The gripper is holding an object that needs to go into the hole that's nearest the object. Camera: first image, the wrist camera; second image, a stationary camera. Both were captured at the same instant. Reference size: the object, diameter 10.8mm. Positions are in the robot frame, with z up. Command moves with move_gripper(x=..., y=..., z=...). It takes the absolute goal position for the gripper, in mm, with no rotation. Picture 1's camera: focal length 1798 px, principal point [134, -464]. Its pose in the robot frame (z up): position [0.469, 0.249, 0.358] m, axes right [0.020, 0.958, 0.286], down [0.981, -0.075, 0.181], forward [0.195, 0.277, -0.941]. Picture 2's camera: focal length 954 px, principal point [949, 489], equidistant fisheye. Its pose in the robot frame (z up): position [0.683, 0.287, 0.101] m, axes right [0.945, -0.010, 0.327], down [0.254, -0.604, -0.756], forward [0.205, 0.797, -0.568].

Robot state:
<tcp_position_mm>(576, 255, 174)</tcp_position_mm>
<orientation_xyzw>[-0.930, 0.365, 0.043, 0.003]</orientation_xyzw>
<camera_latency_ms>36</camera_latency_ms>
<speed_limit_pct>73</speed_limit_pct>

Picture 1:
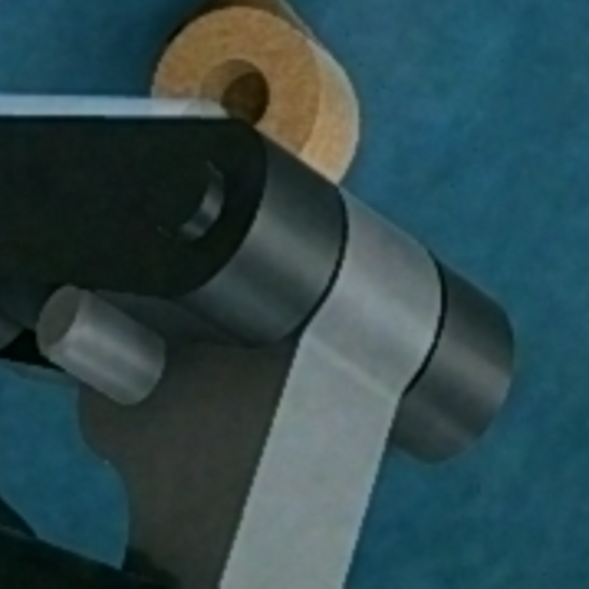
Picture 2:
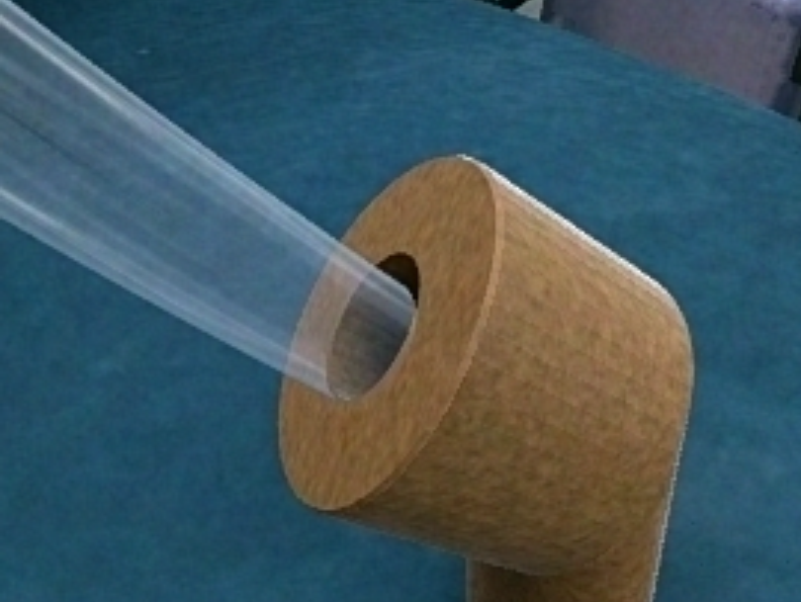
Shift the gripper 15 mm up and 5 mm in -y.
move_gripper(x=576, y=250, z=189)
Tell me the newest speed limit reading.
73%
